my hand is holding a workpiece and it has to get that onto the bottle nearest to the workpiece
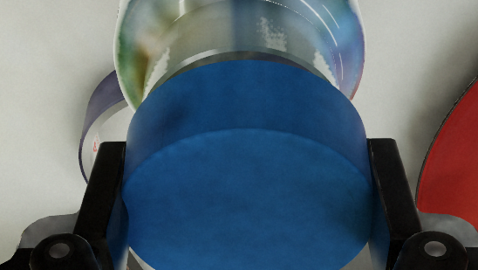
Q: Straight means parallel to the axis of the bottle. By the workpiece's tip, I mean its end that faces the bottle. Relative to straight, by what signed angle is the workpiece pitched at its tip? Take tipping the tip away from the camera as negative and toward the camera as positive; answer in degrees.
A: +3°

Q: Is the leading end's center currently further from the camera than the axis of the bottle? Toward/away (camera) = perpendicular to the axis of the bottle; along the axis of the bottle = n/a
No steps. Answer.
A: yes

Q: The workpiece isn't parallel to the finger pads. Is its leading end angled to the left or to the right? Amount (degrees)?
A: 0°

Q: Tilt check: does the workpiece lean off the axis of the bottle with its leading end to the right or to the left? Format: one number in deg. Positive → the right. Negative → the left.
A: 1

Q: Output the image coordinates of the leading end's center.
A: x=245, y=152

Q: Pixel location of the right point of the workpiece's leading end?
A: x=366, y=149

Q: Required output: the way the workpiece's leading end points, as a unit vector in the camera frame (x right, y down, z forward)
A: [0.04, -0.70, 0.72]

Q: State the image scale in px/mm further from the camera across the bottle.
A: 3.0

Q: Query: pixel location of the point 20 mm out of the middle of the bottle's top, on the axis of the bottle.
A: x=243, y=185

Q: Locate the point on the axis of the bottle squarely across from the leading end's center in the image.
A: x=242, y=148
